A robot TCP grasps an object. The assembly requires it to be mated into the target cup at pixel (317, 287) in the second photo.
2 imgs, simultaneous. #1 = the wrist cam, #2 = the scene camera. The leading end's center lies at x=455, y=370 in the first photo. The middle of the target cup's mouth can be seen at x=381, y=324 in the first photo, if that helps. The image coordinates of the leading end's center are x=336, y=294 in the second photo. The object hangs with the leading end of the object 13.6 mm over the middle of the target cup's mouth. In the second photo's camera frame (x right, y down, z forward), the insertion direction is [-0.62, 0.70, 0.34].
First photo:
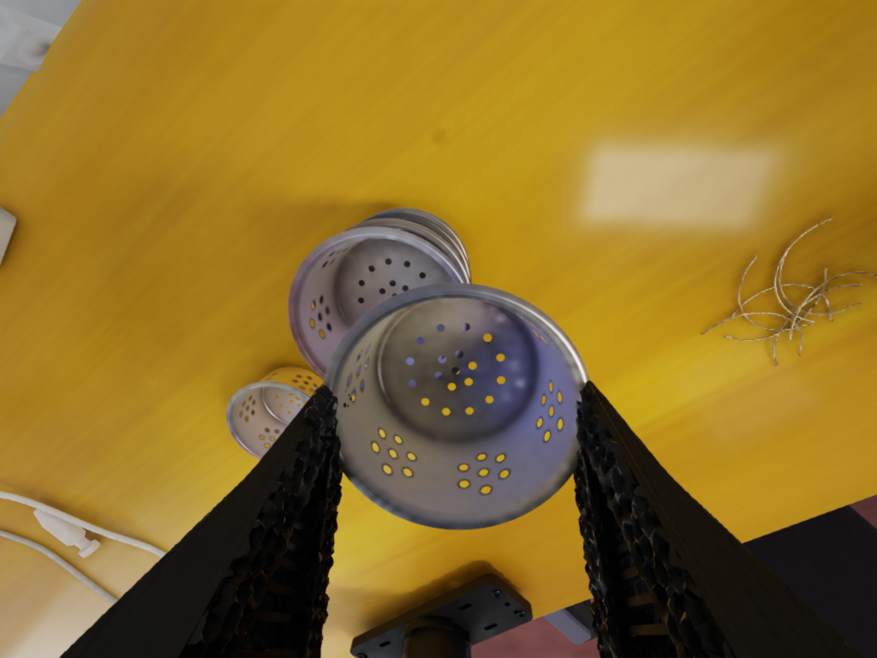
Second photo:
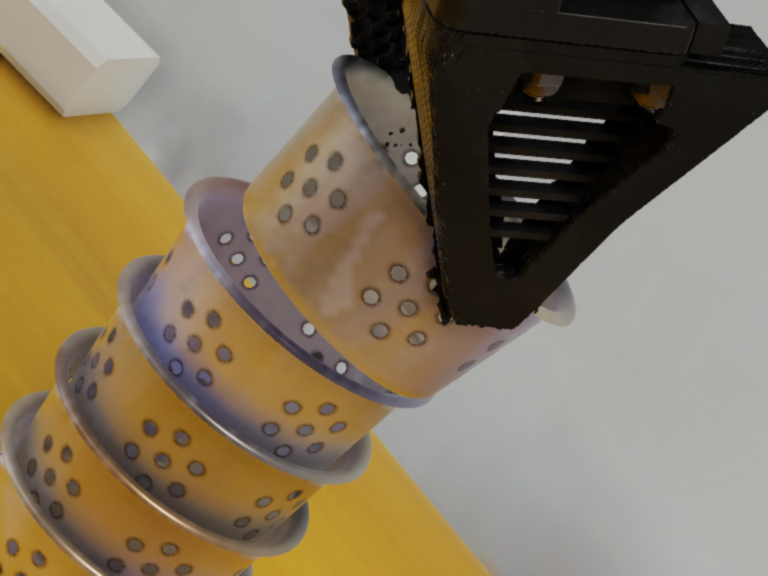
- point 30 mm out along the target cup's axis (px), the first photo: x=362, y=360
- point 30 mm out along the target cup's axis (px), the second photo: x=398, y=193
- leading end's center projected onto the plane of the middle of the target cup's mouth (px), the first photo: x=455, y=353
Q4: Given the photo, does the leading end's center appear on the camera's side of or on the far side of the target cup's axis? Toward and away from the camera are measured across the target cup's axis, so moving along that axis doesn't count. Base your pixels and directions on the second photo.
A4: camera's side
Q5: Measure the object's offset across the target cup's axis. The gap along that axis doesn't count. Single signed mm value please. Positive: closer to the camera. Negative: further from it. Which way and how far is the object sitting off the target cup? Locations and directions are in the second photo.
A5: 31.5
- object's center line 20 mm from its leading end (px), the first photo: x=455, y=393
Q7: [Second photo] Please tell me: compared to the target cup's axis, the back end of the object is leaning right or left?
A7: right
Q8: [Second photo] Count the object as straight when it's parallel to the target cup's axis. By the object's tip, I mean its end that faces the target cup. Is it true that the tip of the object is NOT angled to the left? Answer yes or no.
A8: no
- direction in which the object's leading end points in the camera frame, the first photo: [0.05, -0.26, 0.96]
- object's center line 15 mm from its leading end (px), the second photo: x=386, y=250
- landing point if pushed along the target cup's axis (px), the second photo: x=297, y=339
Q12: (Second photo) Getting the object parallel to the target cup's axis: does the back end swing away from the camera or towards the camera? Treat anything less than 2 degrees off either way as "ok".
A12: towards
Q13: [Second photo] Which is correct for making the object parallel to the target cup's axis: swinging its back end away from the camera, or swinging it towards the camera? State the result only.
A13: towards
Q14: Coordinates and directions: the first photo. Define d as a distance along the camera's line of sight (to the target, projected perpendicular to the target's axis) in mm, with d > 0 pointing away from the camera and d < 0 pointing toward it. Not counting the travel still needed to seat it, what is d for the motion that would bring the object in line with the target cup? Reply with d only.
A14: -4.7
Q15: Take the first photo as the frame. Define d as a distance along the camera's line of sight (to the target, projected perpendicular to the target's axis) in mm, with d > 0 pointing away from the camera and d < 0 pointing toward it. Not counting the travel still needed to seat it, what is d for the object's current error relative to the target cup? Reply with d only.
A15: 4.7
